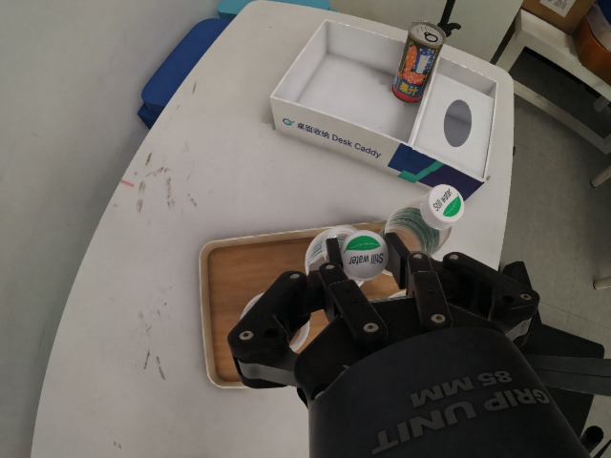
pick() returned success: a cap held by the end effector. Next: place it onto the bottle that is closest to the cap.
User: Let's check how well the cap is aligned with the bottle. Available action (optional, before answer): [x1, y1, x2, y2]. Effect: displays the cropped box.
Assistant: [300, 200, 410, 310]
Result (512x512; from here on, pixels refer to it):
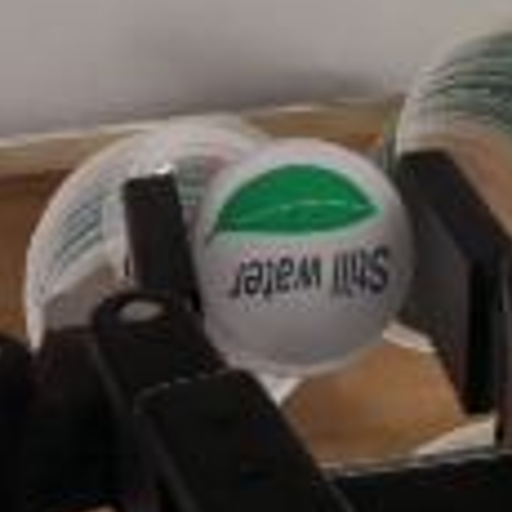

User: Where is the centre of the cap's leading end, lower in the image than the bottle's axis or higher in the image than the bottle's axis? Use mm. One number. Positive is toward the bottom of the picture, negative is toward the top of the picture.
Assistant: 11.7

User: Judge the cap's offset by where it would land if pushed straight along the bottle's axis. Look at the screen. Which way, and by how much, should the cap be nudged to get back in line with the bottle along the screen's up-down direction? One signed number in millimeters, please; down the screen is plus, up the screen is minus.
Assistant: -11.7 mm

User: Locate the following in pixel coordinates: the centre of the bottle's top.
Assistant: (211, 194)

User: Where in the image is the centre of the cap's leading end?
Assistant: (290, 267)

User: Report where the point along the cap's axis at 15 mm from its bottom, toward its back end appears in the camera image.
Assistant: (302, 249)

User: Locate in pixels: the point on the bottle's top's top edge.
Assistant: (208, 112)

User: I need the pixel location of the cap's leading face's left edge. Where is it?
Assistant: (178, 269)

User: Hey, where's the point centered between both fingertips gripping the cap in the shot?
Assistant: (288, 230)

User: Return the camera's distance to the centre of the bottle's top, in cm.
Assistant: 21.9 cm

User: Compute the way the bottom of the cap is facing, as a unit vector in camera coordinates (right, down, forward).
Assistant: [0.06, 0.25, 0.97]

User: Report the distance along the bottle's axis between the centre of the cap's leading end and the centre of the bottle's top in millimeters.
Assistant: Unclear from this far: roughly 0 to 17 mm. A closer look would settle it.

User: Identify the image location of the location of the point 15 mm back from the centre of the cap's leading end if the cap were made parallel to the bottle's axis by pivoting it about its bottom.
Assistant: (305, 245)

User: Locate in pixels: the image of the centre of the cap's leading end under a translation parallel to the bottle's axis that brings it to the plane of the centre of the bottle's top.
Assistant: (287, 271)
